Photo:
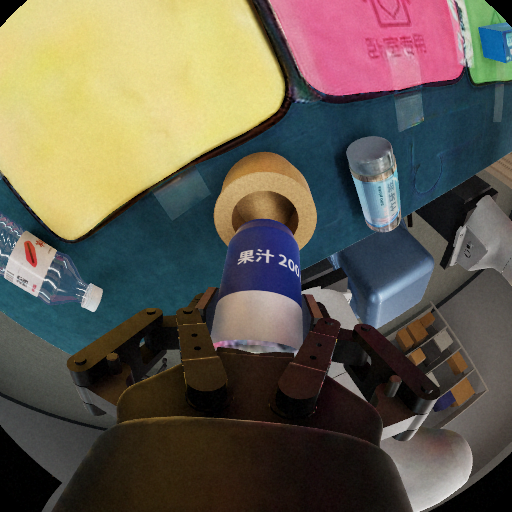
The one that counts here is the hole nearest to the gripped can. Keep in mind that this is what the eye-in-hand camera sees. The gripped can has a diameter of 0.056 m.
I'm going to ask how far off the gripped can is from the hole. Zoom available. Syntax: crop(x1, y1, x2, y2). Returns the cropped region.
crop(130, 170, 370, 410)
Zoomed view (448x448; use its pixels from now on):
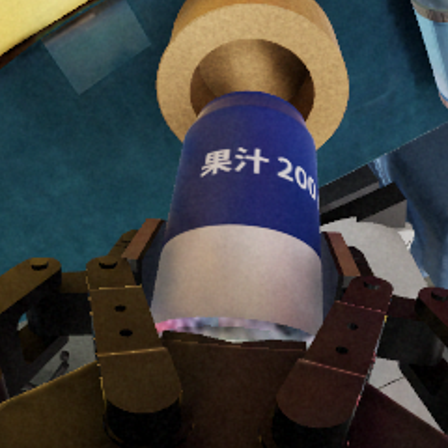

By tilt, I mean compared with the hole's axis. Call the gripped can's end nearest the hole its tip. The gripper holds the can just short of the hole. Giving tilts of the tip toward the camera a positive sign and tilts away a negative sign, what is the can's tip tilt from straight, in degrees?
+9°

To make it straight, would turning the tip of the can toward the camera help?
No

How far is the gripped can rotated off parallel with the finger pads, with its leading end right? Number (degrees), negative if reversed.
0

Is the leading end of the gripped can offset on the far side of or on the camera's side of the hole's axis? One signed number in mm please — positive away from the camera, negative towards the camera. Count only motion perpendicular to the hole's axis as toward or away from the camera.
11.0

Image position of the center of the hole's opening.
[251, 96]

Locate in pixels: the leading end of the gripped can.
[250, 133]

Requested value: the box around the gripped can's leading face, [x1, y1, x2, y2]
[195, 90, 306, 169]

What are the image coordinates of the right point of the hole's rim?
[314, 100]

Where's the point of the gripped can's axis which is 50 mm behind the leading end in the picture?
[243, 230]

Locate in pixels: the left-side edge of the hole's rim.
[189, 92]

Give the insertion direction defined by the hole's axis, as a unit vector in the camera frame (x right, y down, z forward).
[0.06, -0.63, 0.77]

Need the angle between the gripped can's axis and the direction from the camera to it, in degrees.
45°

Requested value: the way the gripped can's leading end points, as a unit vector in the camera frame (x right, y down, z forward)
[0.08, -0.75, 0.66]

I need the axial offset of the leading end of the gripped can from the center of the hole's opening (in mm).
13.7 mm

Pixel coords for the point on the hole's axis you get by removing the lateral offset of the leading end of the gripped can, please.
[250, 112]

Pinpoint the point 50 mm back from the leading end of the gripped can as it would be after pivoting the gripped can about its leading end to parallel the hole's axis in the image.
[245, 216]

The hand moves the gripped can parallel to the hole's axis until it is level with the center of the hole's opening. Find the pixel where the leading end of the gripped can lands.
[251, 116]
